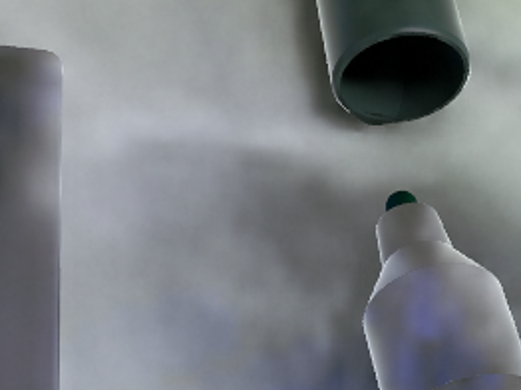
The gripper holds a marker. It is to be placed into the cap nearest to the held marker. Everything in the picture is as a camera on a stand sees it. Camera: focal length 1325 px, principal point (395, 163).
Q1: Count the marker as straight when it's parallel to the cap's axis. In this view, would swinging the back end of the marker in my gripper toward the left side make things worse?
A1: No

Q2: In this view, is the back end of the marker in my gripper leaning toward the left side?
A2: No

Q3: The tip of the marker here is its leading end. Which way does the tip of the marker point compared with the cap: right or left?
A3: Left

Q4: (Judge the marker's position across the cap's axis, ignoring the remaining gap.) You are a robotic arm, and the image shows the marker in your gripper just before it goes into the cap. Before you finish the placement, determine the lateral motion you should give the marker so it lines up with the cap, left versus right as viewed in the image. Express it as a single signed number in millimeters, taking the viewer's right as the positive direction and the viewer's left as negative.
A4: +3.3 mm

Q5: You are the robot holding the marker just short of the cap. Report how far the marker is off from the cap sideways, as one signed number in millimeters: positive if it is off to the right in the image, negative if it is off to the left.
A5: -3.3 mm

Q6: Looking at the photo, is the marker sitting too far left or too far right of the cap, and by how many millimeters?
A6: Too far left, 3.3 mm

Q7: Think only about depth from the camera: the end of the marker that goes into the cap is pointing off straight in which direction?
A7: Away from the camera
